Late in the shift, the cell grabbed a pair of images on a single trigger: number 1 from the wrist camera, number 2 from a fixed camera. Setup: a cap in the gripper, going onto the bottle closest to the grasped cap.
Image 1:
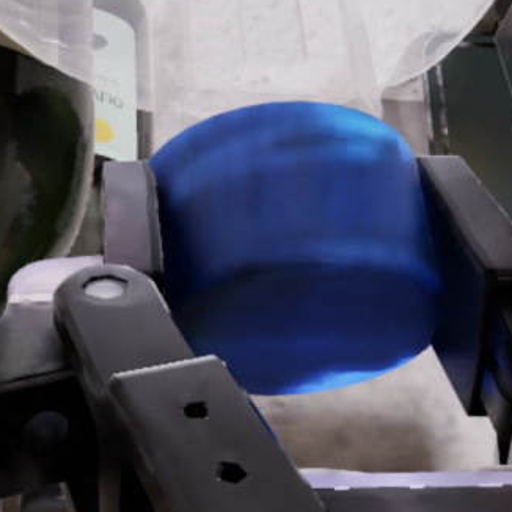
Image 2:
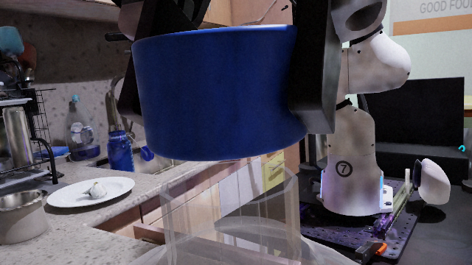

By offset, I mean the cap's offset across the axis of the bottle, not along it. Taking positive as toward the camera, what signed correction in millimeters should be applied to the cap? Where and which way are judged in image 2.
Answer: +2.3 mm
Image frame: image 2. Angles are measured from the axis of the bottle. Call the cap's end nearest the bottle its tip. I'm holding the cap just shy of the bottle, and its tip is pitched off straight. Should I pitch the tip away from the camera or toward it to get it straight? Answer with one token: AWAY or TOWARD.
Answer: TOWARD
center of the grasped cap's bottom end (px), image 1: (274, 182)
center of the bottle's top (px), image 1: (267, 136)
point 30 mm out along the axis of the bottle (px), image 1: (286, 296)
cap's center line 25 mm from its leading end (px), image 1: (292, 330)
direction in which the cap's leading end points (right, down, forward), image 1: [-0.03, -0.84, 0.54]
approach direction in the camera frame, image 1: [-0.02, -0.81, 0.59]
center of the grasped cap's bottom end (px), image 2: (228, 137)
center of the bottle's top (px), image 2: (228, 179)
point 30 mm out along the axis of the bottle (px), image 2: (218, 65)
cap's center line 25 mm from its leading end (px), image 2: (218, 40)
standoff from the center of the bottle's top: 11.1 mm
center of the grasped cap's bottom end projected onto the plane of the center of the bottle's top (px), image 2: (231, 176)
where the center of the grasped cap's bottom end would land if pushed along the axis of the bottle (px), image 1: (267, 126)
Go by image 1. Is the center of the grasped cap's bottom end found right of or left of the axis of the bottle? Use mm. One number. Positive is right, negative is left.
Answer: 0.2
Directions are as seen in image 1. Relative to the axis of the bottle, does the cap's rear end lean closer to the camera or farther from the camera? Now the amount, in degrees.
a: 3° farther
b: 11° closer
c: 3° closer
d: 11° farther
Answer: a
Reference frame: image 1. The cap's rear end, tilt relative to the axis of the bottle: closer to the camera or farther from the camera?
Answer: farther
